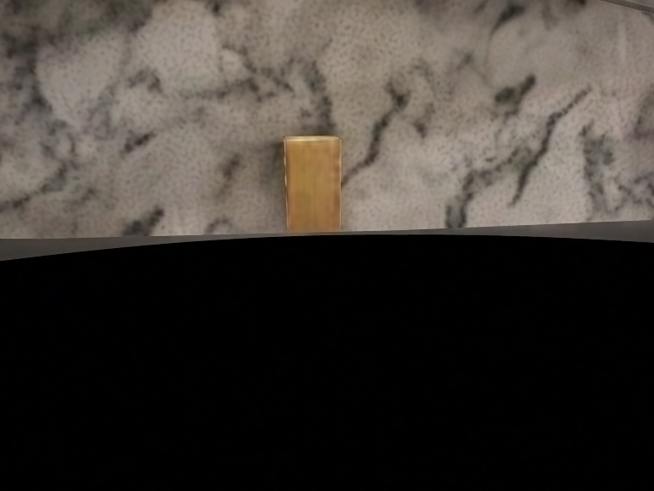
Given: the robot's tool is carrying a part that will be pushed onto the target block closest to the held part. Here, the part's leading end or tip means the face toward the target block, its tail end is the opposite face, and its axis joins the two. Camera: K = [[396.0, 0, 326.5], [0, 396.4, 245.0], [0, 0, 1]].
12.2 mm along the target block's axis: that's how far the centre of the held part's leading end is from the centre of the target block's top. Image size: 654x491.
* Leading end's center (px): (311, 212)
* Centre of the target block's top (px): (309, 207)
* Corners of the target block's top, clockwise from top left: (282, 135), (330, 134), (335, 275), (289, 277)
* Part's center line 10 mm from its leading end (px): (313, 218)
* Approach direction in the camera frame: [-0.06, -0.14, 0.99]
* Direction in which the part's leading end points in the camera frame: [-0.14, -0.36, 0.92]
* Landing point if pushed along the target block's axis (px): (310, 211)
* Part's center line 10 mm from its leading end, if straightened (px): (311, 213)
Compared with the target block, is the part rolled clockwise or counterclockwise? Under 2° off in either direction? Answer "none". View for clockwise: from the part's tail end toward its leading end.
none
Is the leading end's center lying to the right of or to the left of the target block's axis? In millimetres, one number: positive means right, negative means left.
+1
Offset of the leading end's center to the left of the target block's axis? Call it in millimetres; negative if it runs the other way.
-1
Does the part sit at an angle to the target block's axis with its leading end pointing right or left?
Left
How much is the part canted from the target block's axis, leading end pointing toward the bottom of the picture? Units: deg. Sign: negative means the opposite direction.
-13
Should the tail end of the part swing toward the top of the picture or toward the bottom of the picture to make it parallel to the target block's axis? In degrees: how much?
Up, 13°
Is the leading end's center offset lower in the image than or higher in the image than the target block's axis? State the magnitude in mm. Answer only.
Lower, 2 mm
